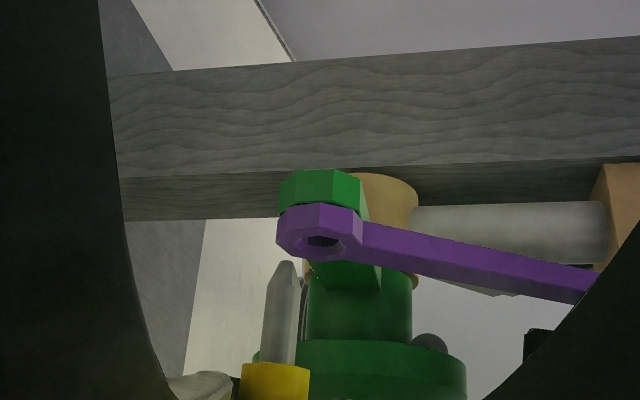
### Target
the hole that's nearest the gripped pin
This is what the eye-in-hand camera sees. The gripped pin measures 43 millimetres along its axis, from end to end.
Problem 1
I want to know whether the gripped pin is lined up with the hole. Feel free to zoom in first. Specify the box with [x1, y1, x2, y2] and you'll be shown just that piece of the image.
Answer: [150, 160, 390, 400]
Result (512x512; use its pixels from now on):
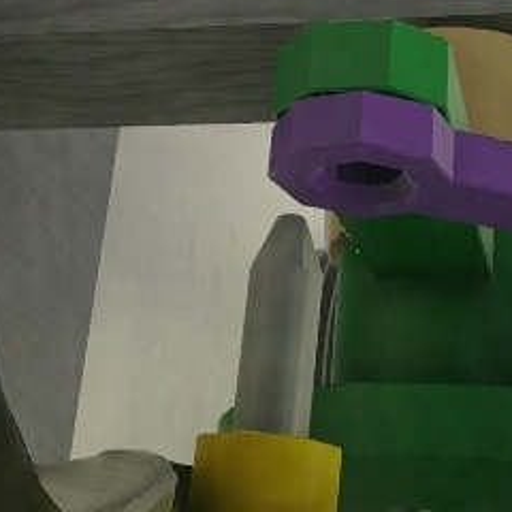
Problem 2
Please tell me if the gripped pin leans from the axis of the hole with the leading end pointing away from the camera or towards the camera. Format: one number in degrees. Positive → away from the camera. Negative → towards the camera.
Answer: -1
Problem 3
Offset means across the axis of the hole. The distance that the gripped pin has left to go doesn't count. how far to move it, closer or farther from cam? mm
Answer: farther, 2.4 mm
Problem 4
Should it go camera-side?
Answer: No.
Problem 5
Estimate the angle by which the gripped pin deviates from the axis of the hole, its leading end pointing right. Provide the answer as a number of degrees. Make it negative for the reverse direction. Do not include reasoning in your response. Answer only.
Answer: 1
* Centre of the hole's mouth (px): (362, 183)
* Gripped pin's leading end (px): (291, 216)
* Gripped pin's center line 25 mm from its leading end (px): (264, 478)
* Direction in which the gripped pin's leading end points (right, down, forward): [0.08, -0.91, 0.42]
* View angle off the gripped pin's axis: 71°
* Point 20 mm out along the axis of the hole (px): (349, 378)
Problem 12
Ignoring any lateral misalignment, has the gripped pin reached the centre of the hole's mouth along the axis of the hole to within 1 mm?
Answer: No
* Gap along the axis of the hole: 5.0 mm
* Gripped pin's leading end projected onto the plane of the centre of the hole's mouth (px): (296, 169)
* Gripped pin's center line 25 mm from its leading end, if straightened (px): (268, 477)
